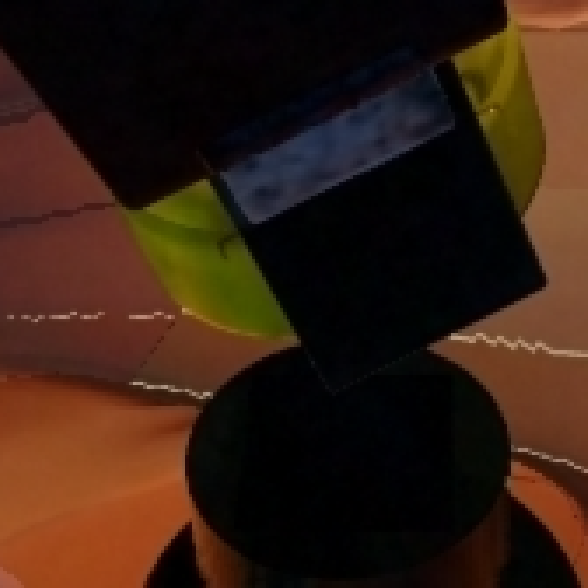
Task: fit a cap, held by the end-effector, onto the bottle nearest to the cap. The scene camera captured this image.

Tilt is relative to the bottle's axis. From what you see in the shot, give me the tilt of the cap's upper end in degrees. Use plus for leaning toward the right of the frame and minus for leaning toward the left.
-14°
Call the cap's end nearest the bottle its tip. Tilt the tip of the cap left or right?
Left
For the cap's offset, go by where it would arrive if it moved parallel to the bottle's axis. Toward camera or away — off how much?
9.6 mm away from the camera.
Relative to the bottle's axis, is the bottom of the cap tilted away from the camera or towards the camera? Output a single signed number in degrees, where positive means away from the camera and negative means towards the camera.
3
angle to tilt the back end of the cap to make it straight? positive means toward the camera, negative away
-3°
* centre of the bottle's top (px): (348, 449)
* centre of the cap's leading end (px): (344, 181)
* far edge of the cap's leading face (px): (334, 56)
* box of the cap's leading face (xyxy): [150, 45, 546, 338]
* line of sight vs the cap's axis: 50°
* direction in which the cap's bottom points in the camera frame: [0.27, 0.76, 0.59]
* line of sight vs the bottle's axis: 43°
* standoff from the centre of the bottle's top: 26.5 mm
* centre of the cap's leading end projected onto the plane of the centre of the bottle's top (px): (356, 380)
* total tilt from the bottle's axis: 15°
